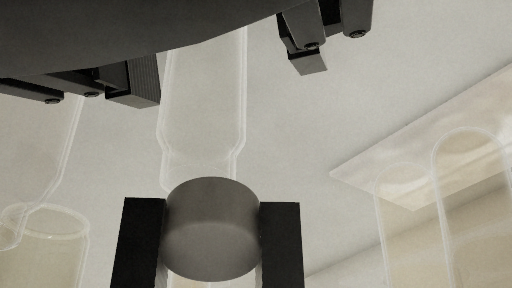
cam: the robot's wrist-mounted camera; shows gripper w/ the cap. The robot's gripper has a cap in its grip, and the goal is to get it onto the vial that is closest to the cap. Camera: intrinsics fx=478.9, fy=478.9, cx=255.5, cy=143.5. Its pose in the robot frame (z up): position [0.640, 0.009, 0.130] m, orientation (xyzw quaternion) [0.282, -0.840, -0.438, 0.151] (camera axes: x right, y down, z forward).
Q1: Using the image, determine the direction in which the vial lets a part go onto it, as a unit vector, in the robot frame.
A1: [0.00, 0.00, -1.00]
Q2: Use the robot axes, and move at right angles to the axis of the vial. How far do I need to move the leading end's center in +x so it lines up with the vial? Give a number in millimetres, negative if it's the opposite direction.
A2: 4.1
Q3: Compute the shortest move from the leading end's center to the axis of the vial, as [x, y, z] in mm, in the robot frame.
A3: [4.1, -0.1, 0.0]
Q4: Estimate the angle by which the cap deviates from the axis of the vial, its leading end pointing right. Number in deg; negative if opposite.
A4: 0.9
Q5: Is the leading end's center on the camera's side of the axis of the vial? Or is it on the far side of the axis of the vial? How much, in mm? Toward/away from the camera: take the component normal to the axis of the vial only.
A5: far side, 2.2 mm
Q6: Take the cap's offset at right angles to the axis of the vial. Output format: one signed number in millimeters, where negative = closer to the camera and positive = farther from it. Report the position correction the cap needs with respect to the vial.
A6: -2.2
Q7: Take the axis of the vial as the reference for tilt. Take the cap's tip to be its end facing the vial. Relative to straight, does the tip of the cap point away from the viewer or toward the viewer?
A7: away
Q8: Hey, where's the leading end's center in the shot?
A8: (213, 207)
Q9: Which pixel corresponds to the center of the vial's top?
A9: (197, 189)
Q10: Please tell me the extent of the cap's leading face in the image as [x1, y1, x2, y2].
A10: [164, 174, 260, 235]
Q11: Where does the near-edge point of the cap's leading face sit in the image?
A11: (215, 174)
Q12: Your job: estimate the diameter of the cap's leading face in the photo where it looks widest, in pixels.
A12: 96 px
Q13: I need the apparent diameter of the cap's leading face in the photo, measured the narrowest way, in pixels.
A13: 61 px
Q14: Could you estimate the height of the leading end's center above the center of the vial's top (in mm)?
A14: 3.0 mm
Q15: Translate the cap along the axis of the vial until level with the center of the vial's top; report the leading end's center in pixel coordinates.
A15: (213, 195)
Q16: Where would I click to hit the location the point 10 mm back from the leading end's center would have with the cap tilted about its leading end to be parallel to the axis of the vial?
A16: (210, 251)
